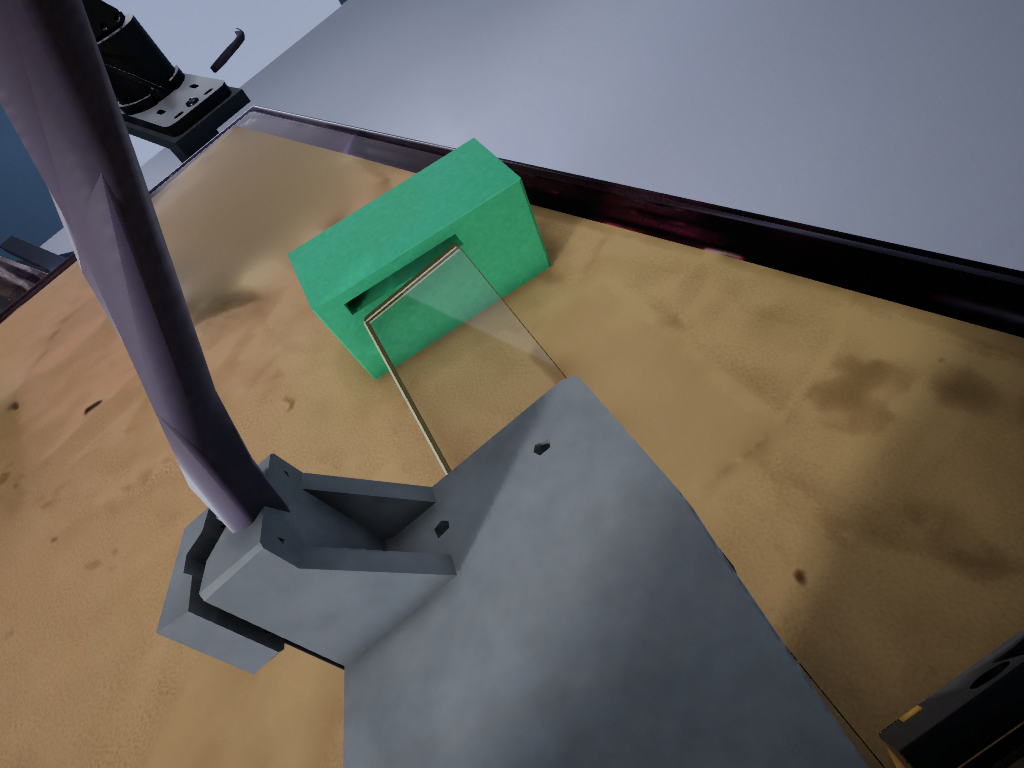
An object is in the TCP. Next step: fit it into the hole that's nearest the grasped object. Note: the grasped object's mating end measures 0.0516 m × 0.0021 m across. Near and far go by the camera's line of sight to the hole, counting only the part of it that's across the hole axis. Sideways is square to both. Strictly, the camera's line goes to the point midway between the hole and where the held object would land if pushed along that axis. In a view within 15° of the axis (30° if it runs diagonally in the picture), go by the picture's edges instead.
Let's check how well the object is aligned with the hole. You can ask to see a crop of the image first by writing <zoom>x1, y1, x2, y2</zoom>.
<zoom>320, 160, 600, 440</zoom>
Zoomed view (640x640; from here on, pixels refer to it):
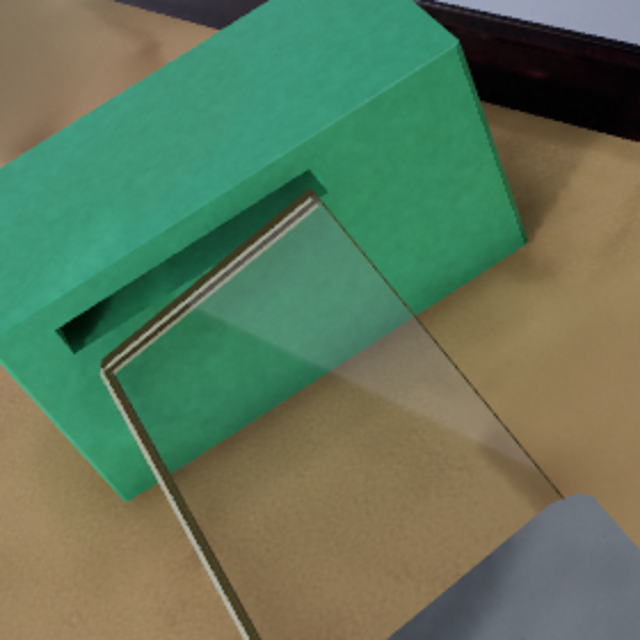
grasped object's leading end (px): [204, 277]
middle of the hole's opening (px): [194, 260]
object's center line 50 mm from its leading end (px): [327, 460]
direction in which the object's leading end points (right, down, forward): [-0.49, -0.69, 0.53]
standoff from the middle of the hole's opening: 6 mm
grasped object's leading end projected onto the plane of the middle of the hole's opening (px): [194, 261]
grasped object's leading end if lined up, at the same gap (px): [204, 276]
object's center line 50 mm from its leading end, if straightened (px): [315, 442]
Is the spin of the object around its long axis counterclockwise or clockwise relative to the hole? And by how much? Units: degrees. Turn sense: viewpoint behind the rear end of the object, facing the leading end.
counterclockwise, 11 degrees
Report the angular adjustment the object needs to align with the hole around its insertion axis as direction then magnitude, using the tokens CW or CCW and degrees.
CW 11
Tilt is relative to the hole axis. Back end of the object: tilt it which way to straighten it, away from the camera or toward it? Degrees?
Toward the camera, 6°
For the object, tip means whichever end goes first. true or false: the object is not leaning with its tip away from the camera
true
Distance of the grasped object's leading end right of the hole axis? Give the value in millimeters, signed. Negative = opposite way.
0
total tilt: 6 degrees
